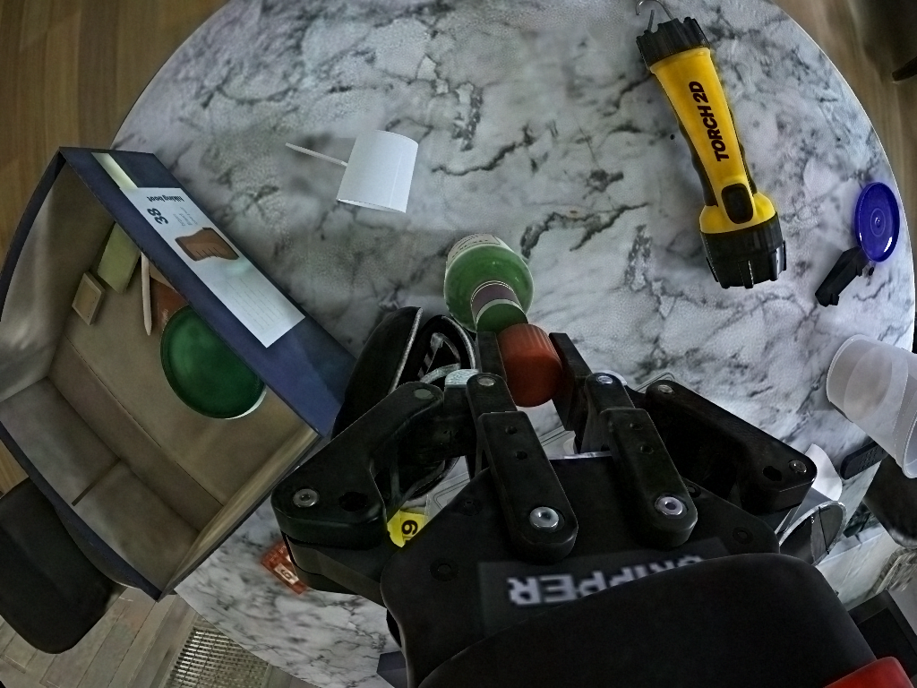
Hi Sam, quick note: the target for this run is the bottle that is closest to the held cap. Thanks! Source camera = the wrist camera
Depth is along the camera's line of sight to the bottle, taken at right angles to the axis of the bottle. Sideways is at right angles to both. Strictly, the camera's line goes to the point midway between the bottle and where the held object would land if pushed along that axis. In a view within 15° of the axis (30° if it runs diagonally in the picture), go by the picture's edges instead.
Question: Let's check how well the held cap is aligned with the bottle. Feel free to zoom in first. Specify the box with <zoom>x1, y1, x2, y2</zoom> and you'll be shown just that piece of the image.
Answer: <zoom>460, 280, 590, 410</zoom>
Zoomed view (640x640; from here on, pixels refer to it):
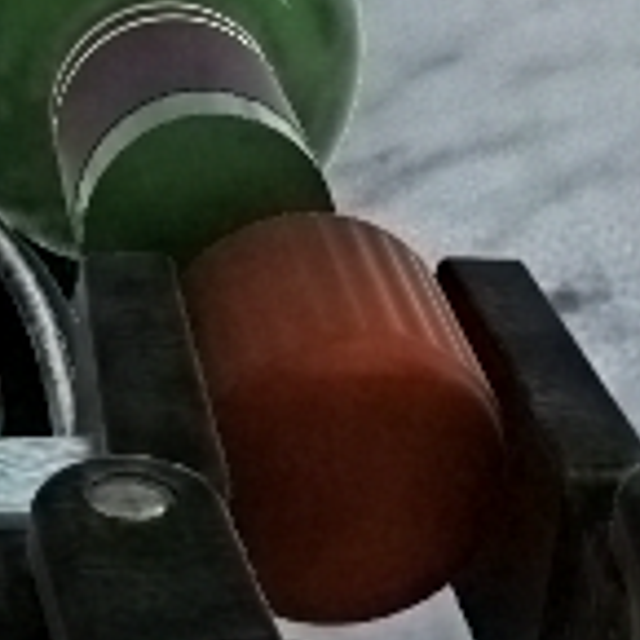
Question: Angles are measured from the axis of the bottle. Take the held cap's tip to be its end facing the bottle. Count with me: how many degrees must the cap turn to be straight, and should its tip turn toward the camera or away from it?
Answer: 7 degrees, away from the camera.
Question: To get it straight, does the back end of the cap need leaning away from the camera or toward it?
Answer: Toward the camera
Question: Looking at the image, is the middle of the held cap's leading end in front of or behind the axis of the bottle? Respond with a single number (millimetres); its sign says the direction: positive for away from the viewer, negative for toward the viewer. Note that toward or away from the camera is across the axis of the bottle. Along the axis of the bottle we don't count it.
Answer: 9
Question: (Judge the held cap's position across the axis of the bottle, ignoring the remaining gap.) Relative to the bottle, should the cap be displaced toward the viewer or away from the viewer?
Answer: Toward the viewer
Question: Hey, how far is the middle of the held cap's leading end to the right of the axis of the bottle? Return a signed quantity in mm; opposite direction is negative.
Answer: 4
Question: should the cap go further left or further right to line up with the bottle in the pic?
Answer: further left
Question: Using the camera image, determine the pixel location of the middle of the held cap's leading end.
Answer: (301, 351)
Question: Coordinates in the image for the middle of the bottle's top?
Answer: (210, 239)
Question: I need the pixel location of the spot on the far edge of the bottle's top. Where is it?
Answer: (254, 353)
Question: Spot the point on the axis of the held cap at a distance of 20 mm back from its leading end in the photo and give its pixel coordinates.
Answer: (346, 480)
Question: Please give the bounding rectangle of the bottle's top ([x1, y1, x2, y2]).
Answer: [80, 113, 338, 362]
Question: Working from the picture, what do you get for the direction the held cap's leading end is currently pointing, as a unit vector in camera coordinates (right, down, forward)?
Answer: [-0.03, -0.43, 0.90]
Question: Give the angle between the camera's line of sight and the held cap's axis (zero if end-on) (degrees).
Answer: 28°
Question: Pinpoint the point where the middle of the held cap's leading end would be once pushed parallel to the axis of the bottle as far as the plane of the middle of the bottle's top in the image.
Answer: (291, 328)
